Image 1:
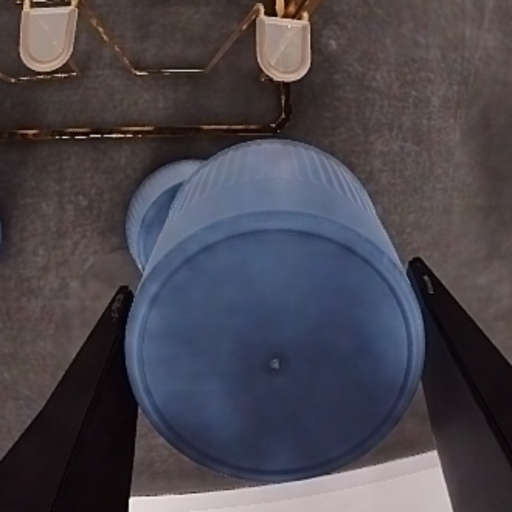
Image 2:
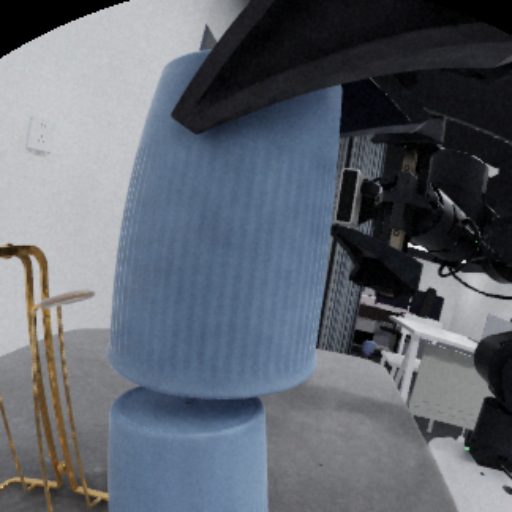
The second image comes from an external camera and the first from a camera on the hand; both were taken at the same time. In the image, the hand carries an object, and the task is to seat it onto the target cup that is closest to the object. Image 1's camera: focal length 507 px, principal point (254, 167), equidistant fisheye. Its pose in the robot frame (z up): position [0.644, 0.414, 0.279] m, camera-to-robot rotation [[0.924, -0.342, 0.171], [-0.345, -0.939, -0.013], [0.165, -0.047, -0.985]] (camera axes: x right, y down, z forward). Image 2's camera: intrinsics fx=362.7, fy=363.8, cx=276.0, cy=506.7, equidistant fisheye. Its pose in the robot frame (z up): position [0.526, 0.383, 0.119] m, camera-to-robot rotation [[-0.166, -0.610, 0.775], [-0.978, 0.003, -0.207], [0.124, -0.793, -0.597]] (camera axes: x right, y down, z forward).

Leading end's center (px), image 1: (272, 248)
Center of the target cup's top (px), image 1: (205, 245)
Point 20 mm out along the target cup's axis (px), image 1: (209, 251)
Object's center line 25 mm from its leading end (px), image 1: (272, 263)
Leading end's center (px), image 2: (212, 345)
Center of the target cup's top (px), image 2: (187, 401)
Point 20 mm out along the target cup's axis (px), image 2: (189, 347)
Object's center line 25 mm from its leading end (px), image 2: (218, 286)
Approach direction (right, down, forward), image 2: [-0.12, 0.79, 0.60]
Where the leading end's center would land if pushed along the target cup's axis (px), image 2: (210, 381)
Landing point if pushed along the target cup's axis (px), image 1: (264, 244)

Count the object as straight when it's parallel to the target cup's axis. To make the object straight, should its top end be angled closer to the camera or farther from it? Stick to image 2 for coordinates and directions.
It should be angled farther from the camera.

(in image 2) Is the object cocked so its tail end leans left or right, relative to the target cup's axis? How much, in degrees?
1° right

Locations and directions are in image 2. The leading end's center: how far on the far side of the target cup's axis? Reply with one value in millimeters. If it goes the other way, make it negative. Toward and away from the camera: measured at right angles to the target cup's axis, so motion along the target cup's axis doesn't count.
23

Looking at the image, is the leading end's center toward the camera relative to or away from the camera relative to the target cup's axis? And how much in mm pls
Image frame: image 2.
23 mm away

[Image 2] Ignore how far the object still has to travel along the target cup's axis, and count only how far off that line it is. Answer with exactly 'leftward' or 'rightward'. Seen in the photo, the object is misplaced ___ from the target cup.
rightward

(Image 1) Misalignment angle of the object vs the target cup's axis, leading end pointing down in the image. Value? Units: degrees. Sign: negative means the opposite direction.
-5

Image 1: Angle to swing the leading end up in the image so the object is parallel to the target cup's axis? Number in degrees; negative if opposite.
-5
